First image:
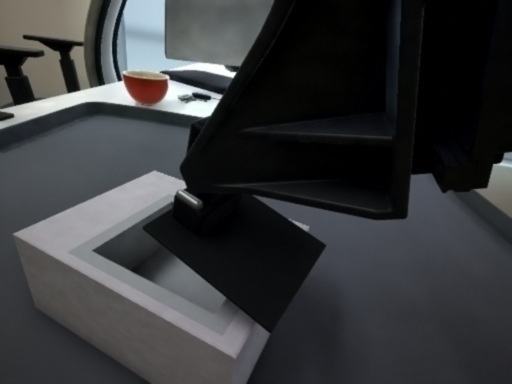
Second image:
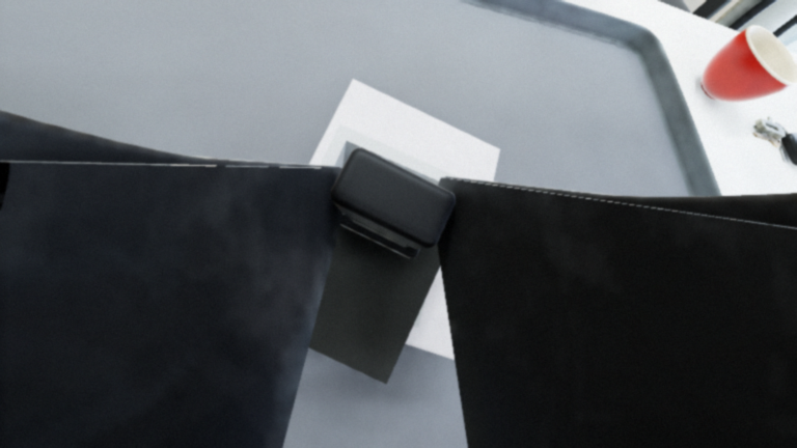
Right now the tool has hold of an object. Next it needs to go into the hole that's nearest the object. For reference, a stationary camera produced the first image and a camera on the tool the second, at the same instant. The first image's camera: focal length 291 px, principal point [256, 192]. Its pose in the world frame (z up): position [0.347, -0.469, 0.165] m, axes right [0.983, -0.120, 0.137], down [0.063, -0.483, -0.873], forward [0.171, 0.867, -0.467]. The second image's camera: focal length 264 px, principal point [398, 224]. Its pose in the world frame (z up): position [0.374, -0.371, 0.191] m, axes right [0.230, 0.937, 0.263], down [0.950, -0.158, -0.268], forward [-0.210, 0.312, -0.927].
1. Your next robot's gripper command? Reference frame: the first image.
Swing the object's back end 8 degrees to the left and 12 degrees further from the camera, pivoting on its leading end. Turn it 6 degrees anticlockwise, as seen from its back end. Shift the object 27 mm to the left and 15 mm further from the camera. Then push it straight in.

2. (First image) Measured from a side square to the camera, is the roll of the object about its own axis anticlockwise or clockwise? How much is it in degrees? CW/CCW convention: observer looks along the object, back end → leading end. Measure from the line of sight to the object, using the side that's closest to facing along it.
clockwise, 19 degrees
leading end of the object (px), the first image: [241, 238]
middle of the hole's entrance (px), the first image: [188, 244]
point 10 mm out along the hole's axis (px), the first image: [188, 230]
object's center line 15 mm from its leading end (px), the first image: [249, 218]
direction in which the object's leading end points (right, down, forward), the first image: [-0.28, 0.74, 0.62]
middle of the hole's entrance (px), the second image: [376, 218]
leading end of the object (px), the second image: [359, 271]
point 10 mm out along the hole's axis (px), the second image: [380, 213]
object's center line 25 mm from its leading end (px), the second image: [355, 277]
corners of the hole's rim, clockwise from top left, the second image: [346, 140], [445, 184], [410, 306], [288, 263]
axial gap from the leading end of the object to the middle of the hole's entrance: 18 mm
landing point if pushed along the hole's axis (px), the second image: [355, 275]
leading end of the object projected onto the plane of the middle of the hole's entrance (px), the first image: [237, 266]
